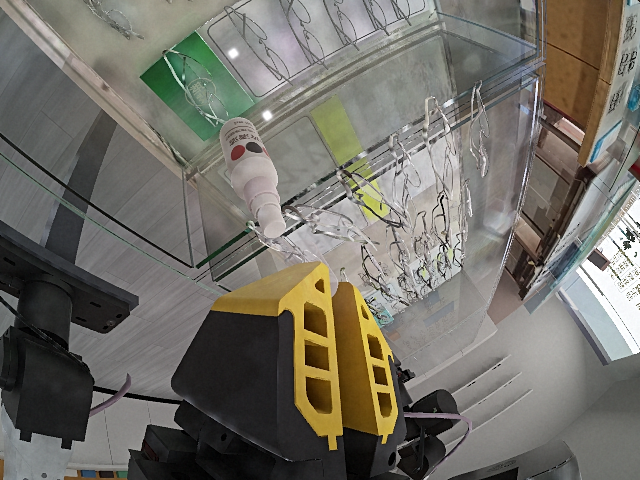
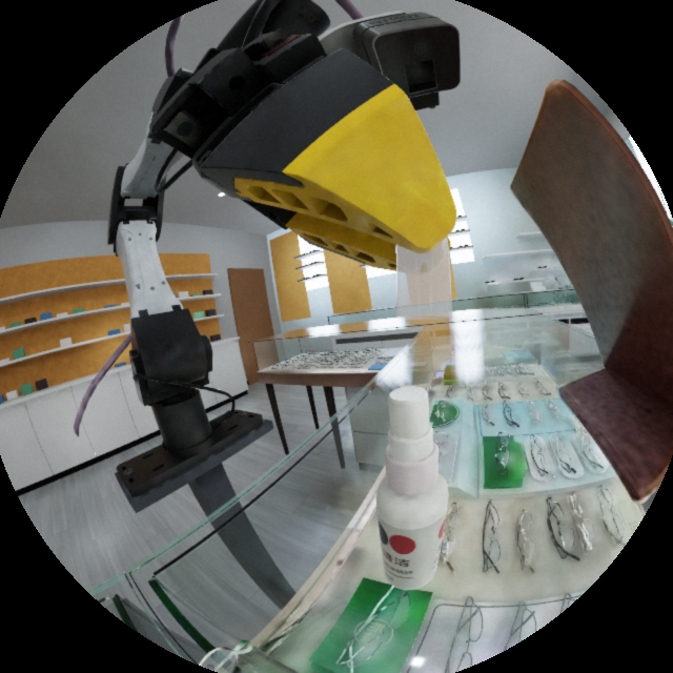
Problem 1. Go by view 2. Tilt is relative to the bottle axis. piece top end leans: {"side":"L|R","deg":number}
{"side":"R","deg":8}
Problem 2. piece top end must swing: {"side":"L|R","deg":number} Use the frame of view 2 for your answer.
{"side":"L","deg":8}
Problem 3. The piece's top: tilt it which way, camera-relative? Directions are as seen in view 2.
Toward the camera.
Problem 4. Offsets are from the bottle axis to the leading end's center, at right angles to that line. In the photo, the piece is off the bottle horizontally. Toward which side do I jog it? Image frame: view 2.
The left side
